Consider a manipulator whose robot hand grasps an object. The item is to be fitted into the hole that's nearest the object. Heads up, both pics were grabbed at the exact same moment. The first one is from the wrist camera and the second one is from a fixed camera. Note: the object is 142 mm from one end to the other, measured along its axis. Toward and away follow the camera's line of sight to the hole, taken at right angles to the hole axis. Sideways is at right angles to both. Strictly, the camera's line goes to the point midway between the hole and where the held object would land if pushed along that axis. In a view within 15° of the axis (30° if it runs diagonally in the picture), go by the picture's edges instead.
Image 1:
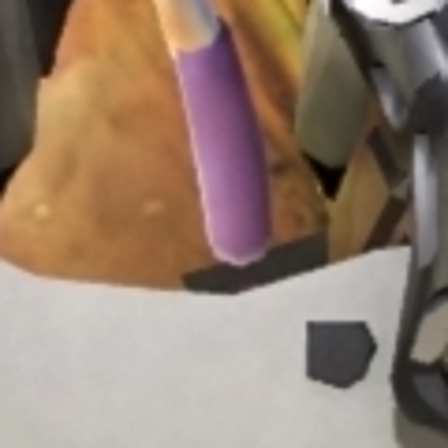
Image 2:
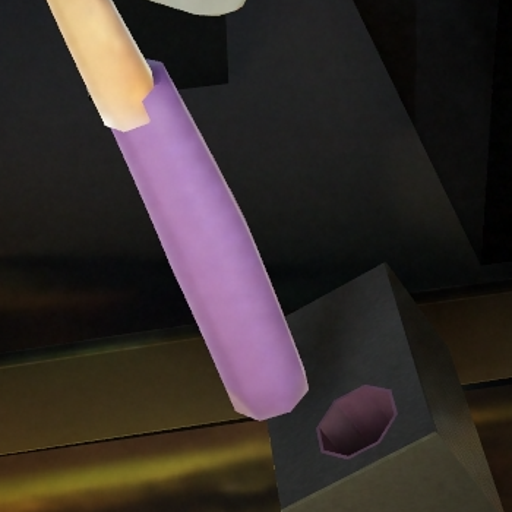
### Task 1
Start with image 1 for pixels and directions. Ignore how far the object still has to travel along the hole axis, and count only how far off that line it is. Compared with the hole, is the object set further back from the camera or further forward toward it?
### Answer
Further back
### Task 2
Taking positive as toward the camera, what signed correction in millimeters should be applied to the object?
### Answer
+8.7 mm
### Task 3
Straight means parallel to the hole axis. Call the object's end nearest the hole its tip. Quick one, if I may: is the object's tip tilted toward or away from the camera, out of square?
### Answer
Away
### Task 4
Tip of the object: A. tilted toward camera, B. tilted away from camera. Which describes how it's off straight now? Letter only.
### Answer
B
